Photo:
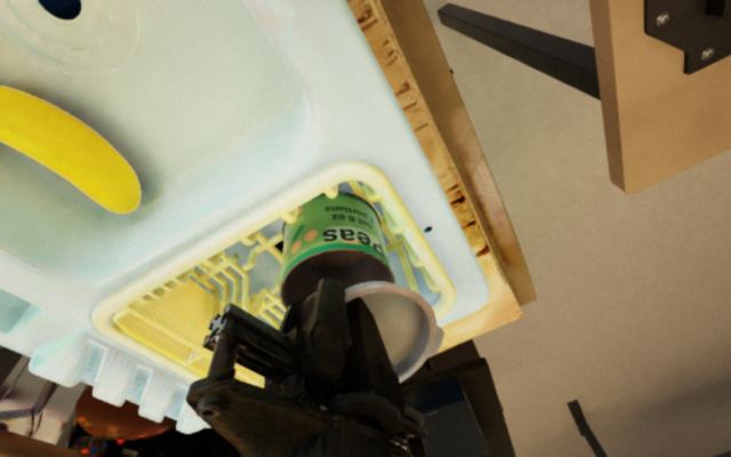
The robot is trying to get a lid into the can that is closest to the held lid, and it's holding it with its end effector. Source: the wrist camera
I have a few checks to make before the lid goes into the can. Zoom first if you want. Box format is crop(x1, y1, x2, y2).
crop(220, 147, 530, 457)
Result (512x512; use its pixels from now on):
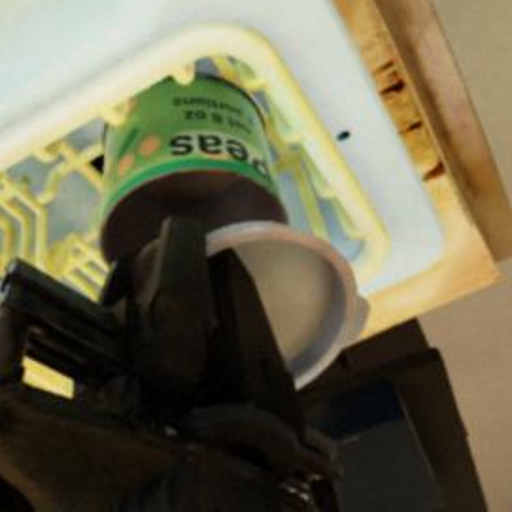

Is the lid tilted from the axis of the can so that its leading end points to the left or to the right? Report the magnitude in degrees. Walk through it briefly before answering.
Leading end at (244, 303)
10 mm back along its center line: (253, 325)
If it were straight, that would be at (249, 331)
The difference has a component of 4.6 px to the right
At about 3.45 px/mm, that's 4.6 / 3.45 = 1.3 mm
Its tail end leans asin(1.3 / 10) = 7° that way, so its leading end points to the left
=> left, 7 degrees

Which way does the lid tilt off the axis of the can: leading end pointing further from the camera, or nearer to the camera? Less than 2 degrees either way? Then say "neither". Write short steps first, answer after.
Leading end at (244, 303)
10 mm back along its center line: (253, 325)
If it were straight, that would be at (249, 331)
The difference has a component of 4.2 px nearer to the camera
At about 2.01 px/mm, that's 4.2 / 2.01 = 2.1 mm
Its tail end leans asin(2.1 / 10) = 12° that way, so its leading end points further from the camera
=> further

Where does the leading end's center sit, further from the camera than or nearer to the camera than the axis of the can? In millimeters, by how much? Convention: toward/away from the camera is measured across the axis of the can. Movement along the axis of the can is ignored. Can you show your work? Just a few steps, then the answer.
Leading end at (244, 303), can at (195, 239)
Gap along the axis ≈ 26.6 mm
Pushed straight in, it lands at (232, 238)
Its miss has a component of 4.1 px further from the camera
Scale that way ≈ 2.01 px/mm
Offset = 4.1 / 2.01 = 2.0 mm
=> further, 2.0 mm
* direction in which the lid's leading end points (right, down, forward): [-0.25, -0.40, 0.88]
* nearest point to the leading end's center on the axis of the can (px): (202, 305)
